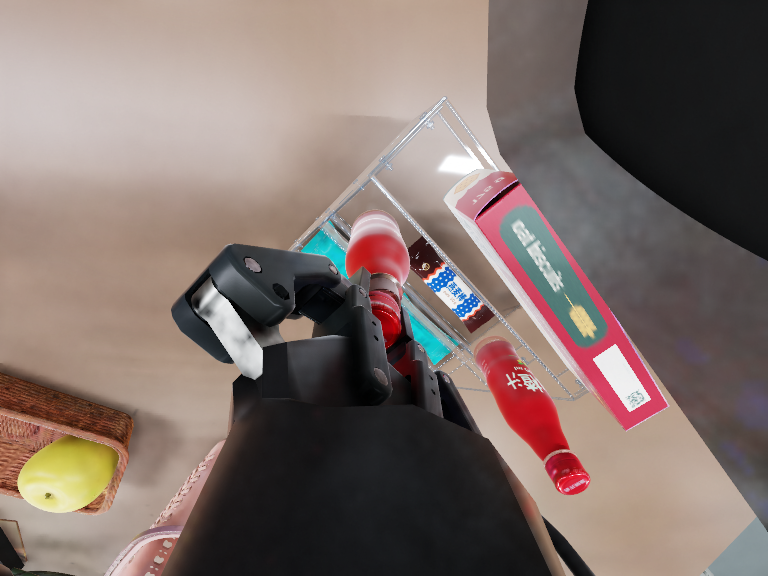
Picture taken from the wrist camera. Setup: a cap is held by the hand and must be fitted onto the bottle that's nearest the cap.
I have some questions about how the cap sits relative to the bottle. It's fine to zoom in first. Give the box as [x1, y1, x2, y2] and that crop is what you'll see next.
[310, 260, 410, 360]
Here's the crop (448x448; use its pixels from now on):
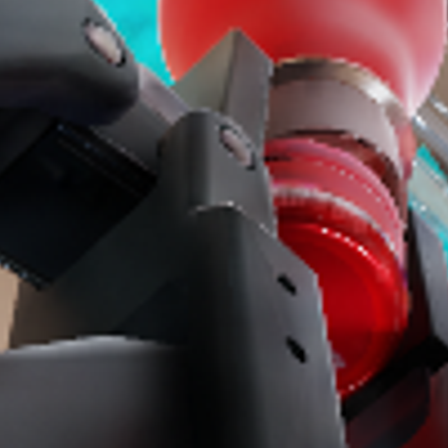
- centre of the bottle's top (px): x=317, y=211
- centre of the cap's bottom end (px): x=288, y=239
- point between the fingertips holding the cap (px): x=282, y=187
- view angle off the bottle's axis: 27°
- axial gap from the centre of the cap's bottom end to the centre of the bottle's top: 7.4 mm
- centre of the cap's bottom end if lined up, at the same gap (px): x=319, y=238
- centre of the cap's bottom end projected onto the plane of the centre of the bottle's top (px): x=287, y=212
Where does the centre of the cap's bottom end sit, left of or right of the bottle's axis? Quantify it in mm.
3.8 mm left
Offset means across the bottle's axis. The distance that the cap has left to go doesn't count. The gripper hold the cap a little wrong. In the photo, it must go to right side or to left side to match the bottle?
Right side
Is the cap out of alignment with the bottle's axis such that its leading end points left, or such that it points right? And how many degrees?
2° right
